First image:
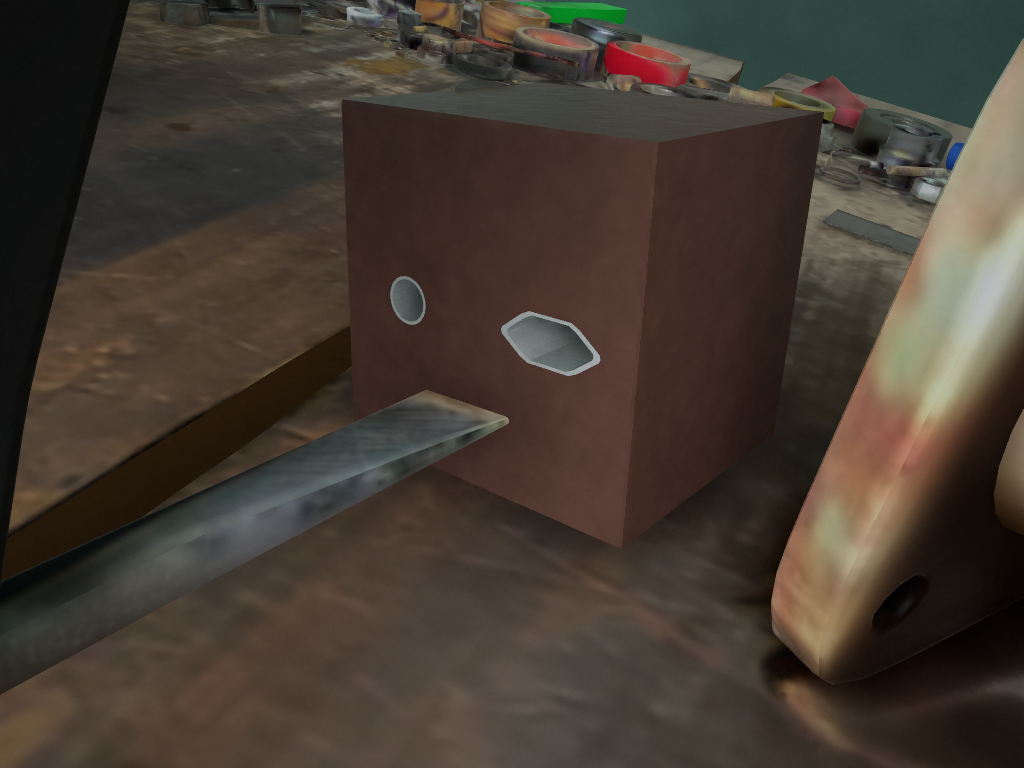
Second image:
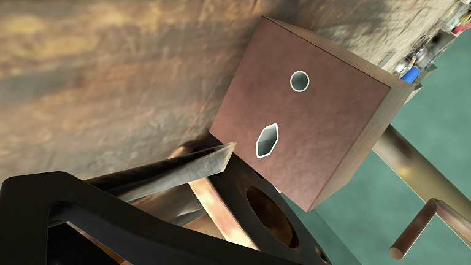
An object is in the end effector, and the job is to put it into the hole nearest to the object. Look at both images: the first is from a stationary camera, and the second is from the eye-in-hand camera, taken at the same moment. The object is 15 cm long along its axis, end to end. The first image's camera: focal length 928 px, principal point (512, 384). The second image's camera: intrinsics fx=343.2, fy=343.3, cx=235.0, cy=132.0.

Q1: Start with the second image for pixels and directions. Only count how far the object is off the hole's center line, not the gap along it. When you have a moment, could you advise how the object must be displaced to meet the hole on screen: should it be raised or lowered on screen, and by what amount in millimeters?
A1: Raised, 2.2 mm

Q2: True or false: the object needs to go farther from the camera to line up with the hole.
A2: False

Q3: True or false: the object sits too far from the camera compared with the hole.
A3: True
